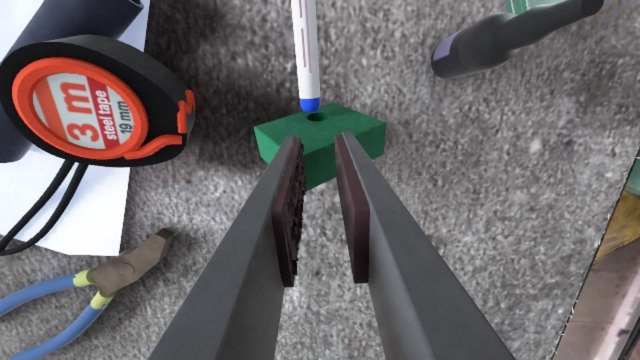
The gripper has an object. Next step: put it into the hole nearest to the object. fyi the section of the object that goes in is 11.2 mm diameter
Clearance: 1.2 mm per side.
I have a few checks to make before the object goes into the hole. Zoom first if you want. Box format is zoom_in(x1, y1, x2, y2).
zoom_in(240, 20, 360, 140)
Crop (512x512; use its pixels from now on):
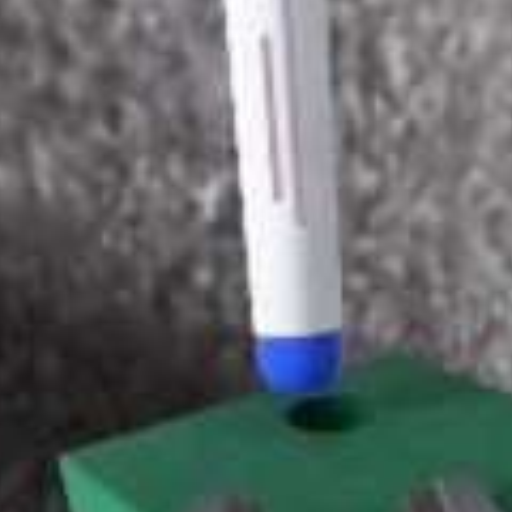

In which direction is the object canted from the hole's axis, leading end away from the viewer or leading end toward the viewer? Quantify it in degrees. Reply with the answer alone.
toward, 9°

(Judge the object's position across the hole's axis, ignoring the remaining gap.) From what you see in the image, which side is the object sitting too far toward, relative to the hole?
The left
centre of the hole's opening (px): [334, 412]
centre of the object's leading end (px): [303, 397]
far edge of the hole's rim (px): [332, 394]
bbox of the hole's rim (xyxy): [283, 394, 384, 432]
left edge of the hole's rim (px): [283, 416]
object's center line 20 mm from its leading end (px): [291, 233]
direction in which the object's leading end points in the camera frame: [0.05, 0.89, 0.46]
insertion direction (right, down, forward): [0.06, 0.80, 0.59]
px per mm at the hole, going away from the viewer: 2.8
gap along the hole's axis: 2.9 mm
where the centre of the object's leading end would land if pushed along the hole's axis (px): [305, 417]
